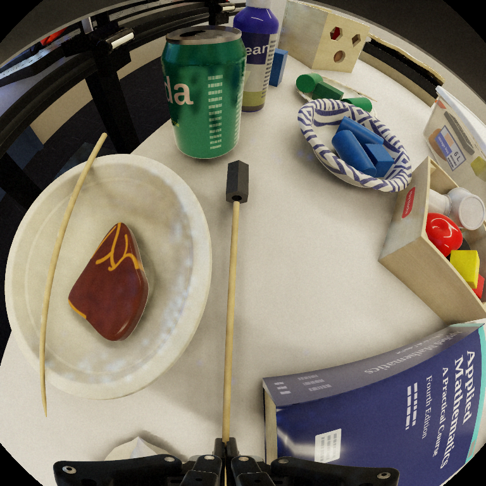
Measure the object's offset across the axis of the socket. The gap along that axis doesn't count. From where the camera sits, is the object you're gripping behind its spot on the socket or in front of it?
In front
